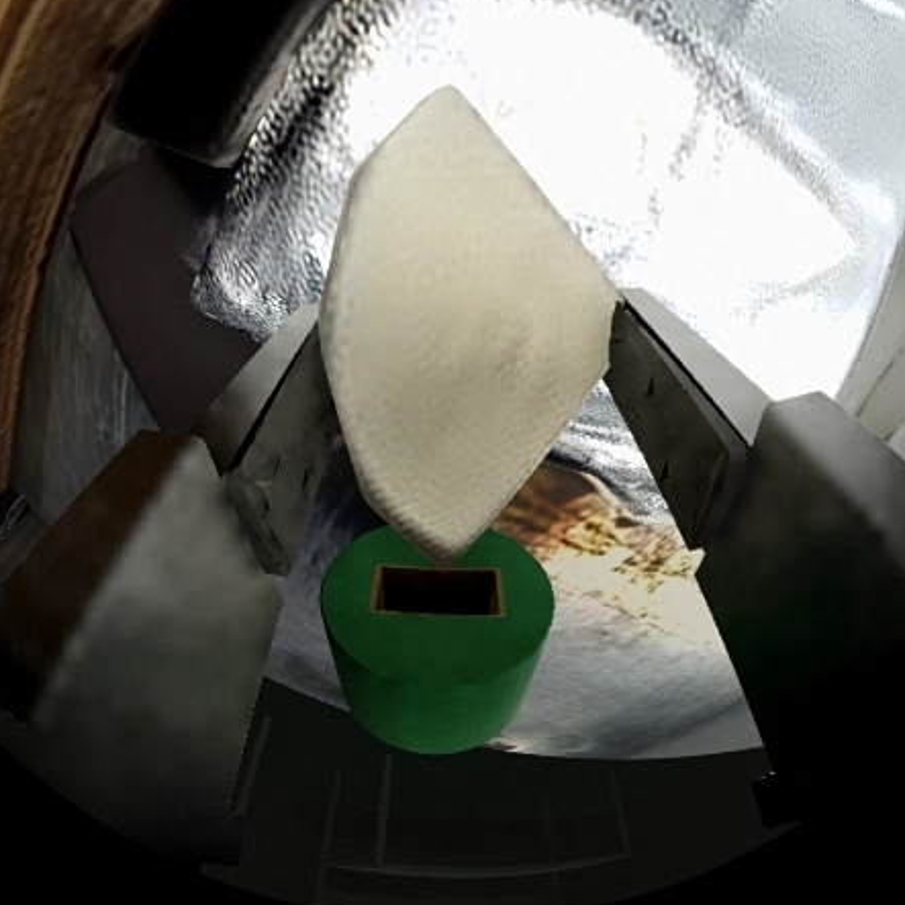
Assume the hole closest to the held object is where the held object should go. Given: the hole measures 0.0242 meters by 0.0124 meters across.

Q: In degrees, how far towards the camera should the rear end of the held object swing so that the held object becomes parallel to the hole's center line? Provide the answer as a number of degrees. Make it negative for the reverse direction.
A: 0
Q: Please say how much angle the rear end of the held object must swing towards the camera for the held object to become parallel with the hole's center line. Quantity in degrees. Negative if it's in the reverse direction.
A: 0
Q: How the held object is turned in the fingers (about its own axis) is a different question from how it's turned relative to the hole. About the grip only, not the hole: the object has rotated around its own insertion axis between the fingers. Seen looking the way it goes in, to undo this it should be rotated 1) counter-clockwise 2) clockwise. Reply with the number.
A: 2
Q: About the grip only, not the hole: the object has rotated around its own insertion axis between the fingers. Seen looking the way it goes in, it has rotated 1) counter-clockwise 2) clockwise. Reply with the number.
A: 1
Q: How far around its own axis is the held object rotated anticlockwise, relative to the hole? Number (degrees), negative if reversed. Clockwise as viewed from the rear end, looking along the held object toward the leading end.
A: 18
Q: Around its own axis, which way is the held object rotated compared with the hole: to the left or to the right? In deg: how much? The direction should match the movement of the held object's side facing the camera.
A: Right, 18 deg
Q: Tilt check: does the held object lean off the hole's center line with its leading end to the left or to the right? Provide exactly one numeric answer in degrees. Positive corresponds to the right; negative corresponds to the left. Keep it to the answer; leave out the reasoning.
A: 0
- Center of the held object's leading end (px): (436, 550)
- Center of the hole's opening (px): (437, 591)
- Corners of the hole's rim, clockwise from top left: (381, 566), (495, 570), (499, 614), (374, 610)
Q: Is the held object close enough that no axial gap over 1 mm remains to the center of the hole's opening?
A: No
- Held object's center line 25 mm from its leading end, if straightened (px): (440, 443)
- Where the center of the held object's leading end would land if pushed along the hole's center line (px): (435, 591)
